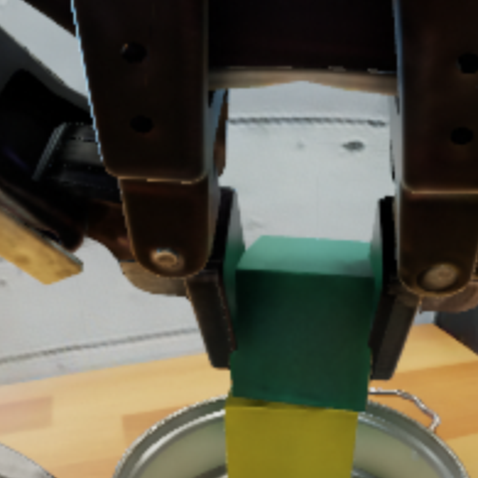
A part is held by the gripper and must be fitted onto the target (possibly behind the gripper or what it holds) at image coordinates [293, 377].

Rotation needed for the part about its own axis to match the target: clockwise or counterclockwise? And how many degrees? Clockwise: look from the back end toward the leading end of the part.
counterclockwise, 8.1°
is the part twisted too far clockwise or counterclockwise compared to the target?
clockwise
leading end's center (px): (308, 374)
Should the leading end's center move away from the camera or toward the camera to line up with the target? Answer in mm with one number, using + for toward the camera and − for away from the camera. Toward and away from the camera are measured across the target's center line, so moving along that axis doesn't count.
-0.7
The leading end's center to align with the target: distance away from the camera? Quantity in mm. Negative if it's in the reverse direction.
0.7
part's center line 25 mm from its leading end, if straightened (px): (311, 270)
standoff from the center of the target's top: 1.2 mm
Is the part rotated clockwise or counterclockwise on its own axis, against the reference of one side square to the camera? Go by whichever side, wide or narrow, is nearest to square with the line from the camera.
clockwise
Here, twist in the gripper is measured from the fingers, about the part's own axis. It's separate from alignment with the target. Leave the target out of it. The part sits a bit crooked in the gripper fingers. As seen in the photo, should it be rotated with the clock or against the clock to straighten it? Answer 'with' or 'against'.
against
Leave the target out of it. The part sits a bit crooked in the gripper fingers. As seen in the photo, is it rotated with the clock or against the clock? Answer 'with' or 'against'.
with
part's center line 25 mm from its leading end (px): (310, 271)
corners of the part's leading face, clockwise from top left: (262, 343), (373, 354), (365, 414), (230, 398)
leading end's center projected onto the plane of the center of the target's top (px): (308, 379)
